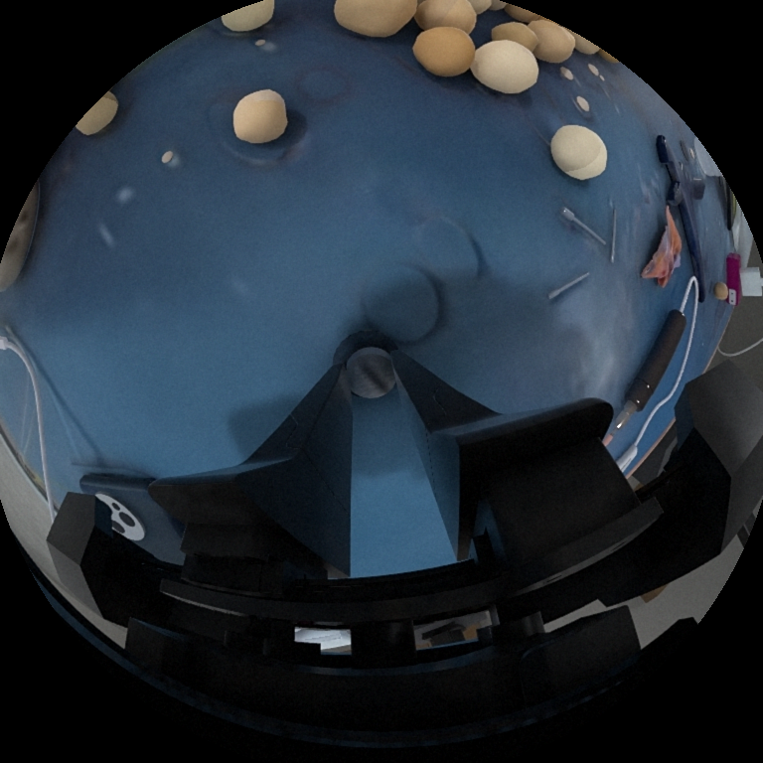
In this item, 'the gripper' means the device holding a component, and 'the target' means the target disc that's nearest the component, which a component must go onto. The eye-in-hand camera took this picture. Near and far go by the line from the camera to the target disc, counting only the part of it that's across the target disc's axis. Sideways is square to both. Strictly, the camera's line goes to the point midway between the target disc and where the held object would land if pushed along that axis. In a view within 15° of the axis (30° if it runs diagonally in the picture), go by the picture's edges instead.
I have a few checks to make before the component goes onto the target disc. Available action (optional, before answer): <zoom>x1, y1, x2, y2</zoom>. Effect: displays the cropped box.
<zoom>320, 280, 460, 420</zoom>
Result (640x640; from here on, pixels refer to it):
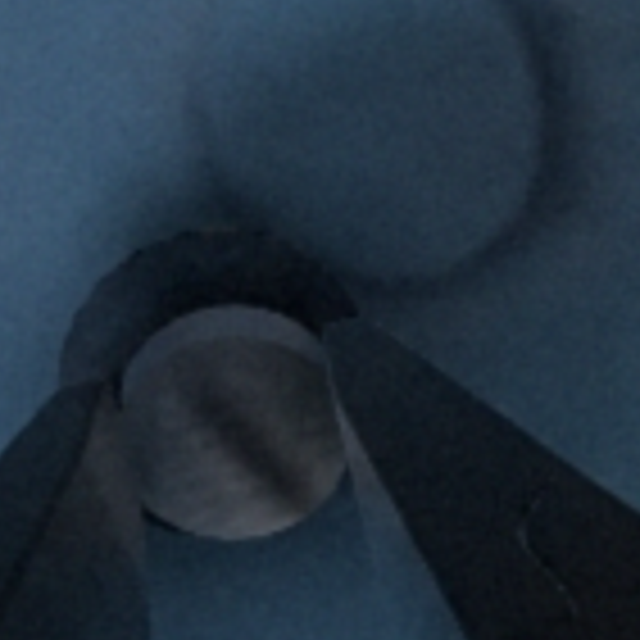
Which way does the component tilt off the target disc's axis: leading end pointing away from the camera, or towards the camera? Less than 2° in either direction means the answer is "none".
towards
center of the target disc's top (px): (218, 388)
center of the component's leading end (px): (232, 408)
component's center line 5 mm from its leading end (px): (233, 436)
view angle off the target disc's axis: 20°
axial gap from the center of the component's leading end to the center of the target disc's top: 5.7 mm
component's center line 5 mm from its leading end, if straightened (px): (241, 427)
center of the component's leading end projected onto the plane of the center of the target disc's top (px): (223, 388)
